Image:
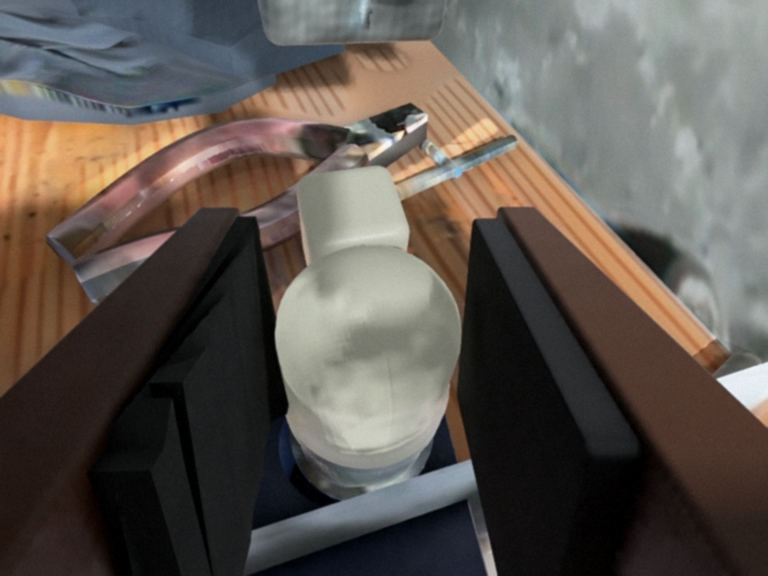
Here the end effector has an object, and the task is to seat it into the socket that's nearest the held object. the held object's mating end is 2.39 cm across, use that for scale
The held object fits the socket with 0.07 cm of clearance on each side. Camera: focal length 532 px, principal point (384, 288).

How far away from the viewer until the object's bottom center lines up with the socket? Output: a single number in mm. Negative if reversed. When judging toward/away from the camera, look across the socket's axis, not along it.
2
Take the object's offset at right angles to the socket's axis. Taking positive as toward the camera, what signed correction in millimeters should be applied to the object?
-2 mm
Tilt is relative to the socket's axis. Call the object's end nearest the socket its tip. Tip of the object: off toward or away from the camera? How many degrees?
Away, 9°
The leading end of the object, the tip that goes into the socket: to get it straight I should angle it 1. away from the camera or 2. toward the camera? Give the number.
2
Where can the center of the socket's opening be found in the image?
(349, 439)
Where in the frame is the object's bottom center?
(362, 428)
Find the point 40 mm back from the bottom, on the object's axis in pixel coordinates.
(370, 312)
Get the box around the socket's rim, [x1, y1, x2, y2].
[278, 378, 418, 510]
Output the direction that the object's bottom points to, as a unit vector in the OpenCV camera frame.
[-0.06, 0.53, 0.84]
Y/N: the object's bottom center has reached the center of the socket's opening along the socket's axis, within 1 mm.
No
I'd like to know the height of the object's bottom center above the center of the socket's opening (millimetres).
8 mm
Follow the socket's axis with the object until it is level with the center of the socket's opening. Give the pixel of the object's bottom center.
(360, 447)
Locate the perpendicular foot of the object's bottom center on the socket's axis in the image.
(350, 419)
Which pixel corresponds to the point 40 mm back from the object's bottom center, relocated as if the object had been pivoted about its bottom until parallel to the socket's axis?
(372, 265)
